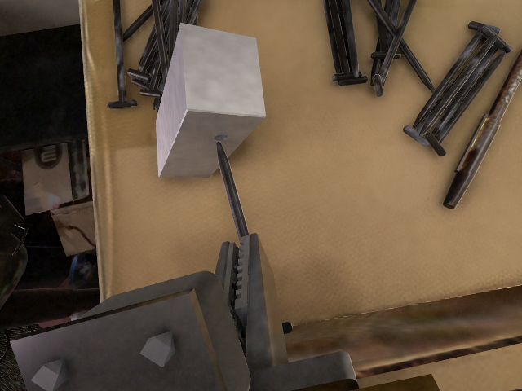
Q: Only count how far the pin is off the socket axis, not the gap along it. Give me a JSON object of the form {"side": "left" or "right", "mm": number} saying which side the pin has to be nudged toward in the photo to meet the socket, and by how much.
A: {"side": "right", "mm": 1.7}
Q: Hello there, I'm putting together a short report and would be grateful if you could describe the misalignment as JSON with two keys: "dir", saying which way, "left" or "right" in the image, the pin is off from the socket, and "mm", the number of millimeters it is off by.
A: {"dir": "left", "mm": 1.7}
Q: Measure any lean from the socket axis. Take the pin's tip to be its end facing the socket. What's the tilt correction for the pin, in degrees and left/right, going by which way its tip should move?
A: 10° right
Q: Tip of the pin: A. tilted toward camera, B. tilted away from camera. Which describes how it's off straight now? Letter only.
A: A
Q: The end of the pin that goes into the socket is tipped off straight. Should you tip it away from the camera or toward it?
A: away
